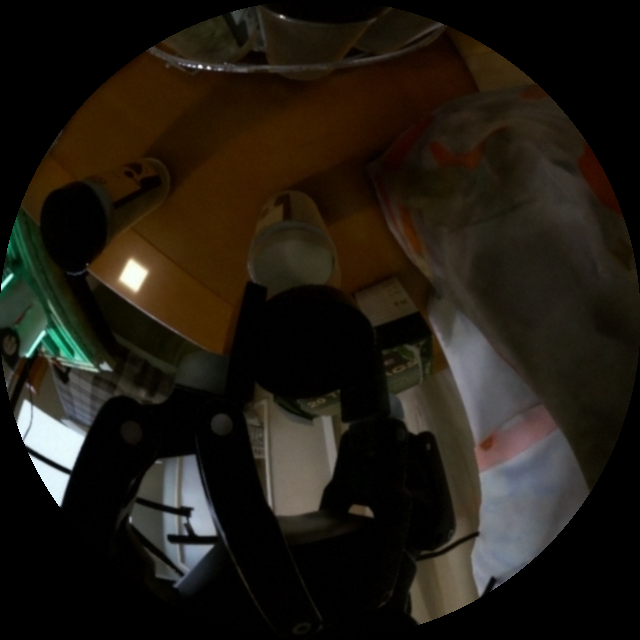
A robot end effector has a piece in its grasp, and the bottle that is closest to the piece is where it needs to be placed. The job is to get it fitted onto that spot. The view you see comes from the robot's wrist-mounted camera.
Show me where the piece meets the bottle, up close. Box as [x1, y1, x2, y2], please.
[180, 160, 400, 380]
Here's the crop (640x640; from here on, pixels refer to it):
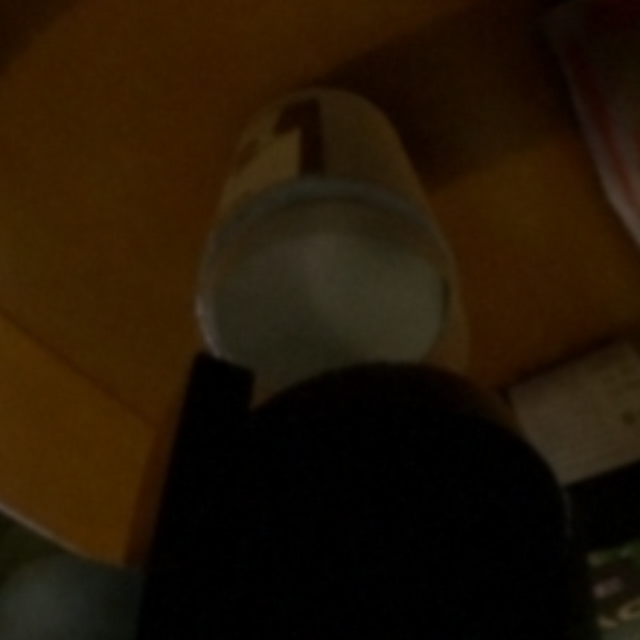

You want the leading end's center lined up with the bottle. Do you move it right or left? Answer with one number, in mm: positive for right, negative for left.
-3

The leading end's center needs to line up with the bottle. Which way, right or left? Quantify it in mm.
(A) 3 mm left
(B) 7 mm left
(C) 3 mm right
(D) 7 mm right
A

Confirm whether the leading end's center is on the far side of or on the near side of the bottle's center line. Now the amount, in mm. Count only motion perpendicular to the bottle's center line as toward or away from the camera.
far side, 10 mm

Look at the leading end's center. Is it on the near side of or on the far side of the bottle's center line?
far side

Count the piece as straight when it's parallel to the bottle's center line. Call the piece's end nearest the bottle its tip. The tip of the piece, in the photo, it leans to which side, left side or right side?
left

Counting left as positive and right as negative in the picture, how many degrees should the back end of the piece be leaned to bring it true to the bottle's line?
7°

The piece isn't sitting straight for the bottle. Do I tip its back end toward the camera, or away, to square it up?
Away

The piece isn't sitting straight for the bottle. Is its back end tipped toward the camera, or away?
Toward
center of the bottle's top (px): (328, 310)
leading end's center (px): (371, 518)
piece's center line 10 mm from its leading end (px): (389, 571)
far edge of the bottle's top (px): (340, 412)
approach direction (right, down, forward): [-0.14, -0.70, 0.70]
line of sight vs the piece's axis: 41 degrees
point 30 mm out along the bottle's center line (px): (339, 436)
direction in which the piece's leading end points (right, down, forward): [-0.25, -0.56, 0.79]
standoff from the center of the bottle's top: 35 mm
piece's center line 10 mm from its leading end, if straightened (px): (380, 581)
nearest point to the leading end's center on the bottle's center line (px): (341, 464)
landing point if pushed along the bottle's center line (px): (351, 361)
